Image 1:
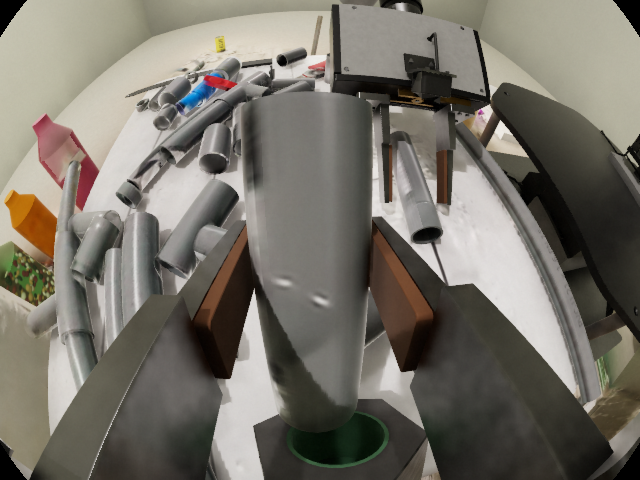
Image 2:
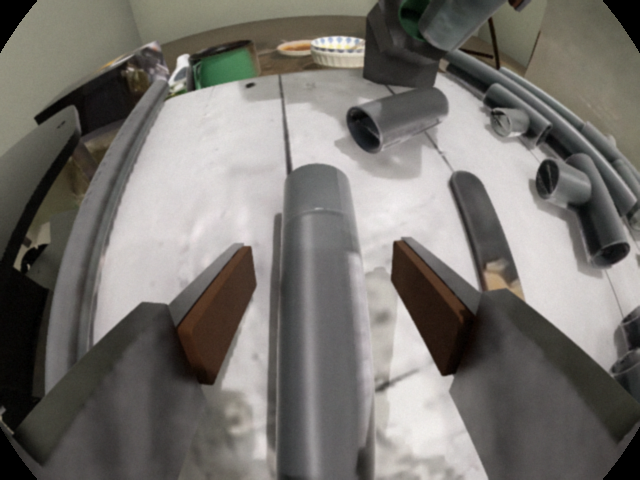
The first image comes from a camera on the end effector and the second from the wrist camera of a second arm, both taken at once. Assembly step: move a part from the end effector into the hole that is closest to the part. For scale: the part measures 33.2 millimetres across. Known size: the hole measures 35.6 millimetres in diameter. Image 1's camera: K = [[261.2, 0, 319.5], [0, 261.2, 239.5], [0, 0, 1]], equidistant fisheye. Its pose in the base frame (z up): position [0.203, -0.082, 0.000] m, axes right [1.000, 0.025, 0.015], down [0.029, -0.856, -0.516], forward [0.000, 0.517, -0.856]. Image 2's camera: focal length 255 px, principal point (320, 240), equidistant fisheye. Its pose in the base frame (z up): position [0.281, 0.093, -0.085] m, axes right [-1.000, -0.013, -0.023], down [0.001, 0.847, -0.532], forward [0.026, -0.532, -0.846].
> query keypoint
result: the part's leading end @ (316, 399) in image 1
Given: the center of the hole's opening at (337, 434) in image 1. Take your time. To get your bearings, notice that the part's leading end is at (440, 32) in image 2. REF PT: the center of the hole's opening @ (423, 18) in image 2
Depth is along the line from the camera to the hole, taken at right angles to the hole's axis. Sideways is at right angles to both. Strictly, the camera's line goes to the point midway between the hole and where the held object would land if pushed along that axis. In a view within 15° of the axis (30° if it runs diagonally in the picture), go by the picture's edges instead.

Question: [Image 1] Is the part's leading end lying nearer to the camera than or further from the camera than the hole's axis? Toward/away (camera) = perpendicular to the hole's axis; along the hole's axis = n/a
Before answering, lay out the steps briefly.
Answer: Image 1: leading end at (316, 399), hole at (337, 434)
Image 2: leading end at (440, 32), hole at (423, 18)
Let g be the gap along the axis, d the offset away from image 1's camera, and s the offset to the right in image 1
s ≈ -7.7 mm
In image 1 it looks 15.2 mm out along the axis: 0.79 g + 0.61 d + 0.03 s = 15.2
In image 2 it looks 4.2 mm out along the axis: 0.51 g - 0.54 d - 0.67 s = 4.2
Solving: g = 10.5 mm, d = 11.7 mm
Answer: further
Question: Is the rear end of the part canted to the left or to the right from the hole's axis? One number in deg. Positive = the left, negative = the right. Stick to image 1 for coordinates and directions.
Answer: -1
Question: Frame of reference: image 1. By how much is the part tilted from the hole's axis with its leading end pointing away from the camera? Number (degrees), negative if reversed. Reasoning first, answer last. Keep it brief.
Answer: If it were straight, the part would be seen about 60° from end-on
It's seen about 37° from end-on
Its rear end leans 60 - 37 = 23° nearer to the camera, so its leading end points further from the camera
Answer: 23
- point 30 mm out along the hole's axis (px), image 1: (335, 368)
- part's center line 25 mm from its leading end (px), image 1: (314, 357)
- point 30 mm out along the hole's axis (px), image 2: (443, 8)
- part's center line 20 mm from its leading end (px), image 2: (452, 16)
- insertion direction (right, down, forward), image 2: [-0.05, -0.52, 0.85]
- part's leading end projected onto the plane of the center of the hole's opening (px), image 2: (433, 34)
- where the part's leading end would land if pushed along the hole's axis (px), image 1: (317, 420)
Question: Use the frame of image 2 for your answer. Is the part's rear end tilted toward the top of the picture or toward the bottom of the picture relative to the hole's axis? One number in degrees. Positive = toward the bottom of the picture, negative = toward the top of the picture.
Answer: -19
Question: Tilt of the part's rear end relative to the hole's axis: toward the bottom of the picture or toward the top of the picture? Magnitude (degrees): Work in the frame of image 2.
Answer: 19 degrees up
